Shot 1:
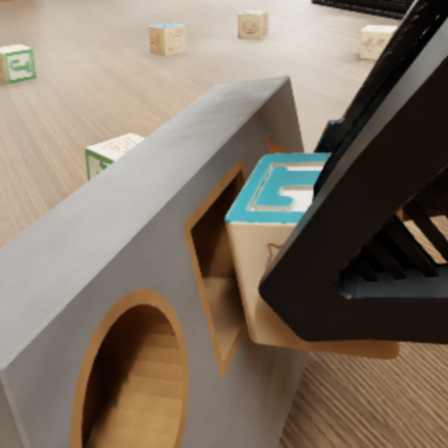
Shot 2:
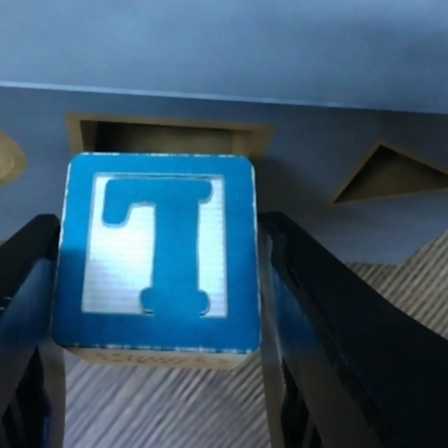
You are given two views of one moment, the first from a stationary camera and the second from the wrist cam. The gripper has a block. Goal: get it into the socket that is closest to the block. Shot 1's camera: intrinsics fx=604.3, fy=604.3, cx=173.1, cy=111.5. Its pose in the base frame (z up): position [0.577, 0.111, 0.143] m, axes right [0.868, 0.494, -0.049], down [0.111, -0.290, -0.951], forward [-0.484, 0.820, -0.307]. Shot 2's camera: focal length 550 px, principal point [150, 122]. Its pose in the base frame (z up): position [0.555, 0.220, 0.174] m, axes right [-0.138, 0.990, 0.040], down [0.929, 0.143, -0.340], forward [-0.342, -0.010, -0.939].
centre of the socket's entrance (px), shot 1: [232, 258]
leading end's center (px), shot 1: [255, 242]
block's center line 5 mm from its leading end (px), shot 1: [276, 244]
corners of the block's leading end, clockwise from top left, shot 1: [262, 153], [281, 259], [247, 342], [220, 221]
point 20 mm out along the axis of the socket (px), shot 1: [318, 259]
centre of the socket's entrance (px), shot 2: [164, 165]
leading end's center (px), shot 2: [163, 185]
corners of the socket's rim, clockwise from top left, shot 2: [79, 119], [259, 131], [230, 201], [89, 192]
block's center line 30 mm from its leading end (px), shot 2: [157, 357]
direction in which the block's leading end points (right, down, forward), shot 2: [0.04, -0.88, 0.47]
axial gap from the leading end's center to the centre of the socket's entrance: 6.4 mm
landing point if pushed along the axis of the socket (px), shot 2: [164, 155]
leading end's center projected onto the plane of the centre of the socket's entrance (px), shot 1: [228, 242]
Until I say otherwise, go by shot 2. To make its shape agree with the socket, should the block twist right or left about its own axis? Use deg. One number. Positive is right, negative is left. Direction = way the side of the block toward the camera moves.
4.6
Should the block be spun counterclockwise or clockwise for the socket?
Clockwise
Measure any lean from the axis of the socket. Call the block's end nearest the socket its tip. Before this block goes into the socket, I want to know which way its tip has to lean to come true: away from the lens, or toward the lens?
Away from the lens
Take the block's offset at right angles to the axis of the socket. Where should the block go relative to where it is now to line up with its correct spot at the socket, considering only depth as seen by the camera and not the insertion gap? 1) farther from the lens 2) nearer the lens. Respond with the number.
1
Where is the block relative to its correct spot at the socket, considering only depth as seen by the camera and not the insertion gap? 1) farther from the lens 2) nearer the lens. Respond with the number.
2
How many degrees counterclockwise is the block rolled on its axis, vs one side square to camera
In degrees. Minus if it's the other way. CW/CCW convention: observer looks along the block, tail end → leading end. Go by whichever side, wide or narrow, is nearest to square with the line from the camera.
2.2
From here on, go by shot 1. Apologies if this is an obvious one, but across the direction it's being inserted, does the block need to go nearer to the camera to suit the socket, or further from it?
further
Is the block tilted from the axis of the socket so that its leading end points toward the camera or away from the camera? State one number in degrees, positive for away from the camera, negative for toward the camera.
-2.3
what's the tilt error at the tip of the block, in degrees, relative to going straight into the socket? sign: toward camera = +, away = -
+2.3°
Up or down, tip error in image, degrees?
Up 2.5°
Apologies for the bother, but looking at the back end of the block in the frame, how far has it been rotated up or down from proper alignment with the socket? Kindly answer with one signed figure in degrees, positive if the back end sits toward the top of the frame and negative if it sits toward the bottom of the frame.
-2.5°
